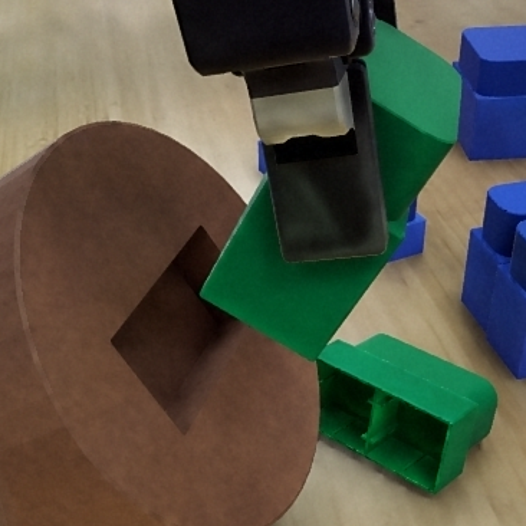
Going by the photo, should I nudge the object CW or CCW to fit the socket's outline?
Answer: Nudge it 2° CW.

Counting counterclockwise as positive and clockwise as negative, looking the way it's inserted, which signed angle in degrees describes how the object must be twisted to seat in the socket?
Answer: -2°

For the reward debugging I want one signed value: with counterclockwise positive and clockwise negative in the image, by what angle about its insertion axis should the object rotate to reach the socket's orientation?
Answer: -2°

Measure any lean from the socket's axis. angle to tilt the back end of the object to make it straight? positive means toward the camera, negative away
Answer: -2°

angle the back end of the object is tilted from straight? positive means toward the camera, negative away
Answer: +2°

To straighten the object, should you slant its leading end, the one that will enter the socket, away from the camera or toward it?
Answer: toward

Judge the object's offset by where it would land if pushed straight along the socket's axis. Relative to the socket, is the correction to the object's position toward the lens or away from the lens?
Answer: Away from the lens

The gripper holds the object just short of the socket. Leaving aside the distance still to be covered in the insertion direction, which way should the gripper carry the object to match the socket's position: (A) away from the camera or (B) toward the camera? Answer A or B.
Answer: A

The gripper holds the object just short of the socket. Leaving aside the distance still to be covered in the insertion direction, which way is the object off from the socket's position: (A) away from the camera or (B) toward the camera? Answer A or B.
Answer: B

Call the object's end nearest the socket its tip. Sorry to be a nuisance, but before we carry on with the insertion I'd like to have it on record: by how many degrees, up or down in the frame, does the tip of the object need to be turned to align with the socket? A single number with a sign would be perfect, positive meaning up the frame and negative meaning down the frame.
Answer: +28°

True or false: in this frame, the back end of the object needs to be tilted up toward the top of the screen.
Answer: False

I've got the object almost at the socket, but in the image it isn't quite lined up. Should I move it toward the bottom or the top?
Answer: bottom

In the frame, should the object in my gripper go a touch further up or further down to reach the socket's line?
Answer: down

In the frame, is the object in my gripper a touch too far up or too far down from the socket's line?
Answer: up
